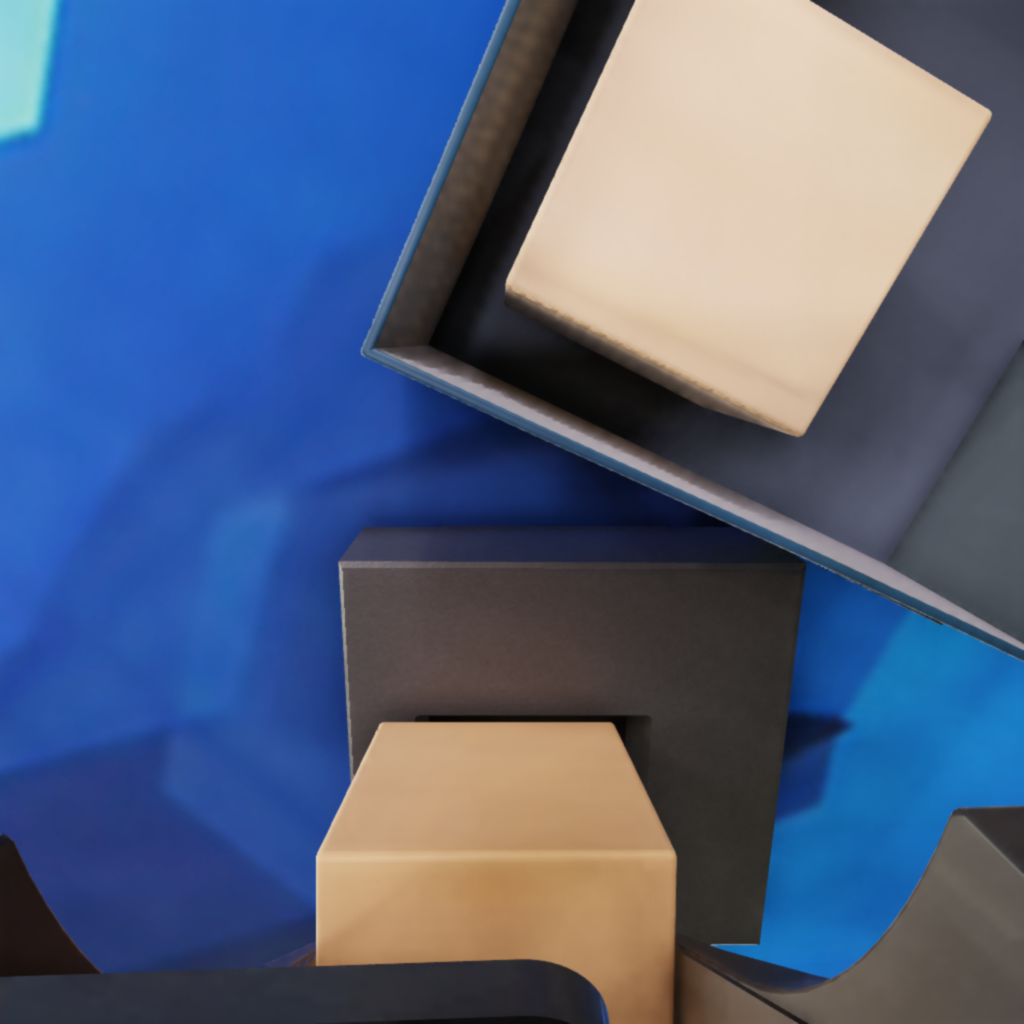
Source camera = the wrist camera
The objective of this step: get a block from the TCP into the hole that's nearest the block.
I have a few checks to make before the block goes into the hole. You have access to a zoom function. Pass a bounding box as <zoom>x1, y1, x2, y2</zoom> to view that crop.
<zoom>290, 394, 920, 1024</zoom>
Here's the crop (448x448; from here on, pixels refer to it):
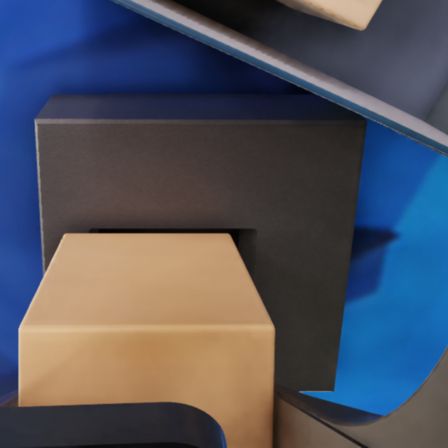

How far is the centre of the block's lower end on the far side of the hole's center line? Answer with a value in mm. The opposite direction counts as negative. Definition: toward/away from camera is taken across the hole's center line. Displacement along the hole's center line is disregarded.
-3.8

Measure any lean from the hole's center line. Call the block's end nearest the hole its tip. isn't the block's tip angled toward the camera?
no

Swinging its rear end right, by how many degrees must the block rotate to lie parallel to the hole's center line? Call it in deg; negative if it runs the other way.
-1

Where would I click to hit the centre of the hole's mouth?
[171, 302]

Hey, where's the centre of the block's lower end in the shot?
[146, 315]

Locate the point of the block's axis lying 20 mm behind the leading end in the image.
[146, 349]

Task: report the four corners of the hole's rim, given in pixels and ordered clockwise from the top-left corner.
[88, 228], [257, 228], [247, 370], [92, 370]

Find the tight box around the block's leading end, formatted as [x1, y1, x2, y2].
[63, 232, 230, 398]

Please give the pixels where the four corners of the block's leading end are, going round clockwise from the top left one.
[63, 232], [230, 232], [227, 396], [63, 398]

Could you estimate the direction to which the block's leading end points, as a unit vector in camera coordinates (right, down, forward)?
[-0.02, -0.05, 1.00]

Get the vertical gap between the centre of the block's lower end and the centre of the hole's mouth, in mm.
11.0 mm

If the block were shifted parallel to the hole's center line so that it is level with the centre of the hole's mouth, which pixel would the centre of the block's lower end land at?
[147, 294]
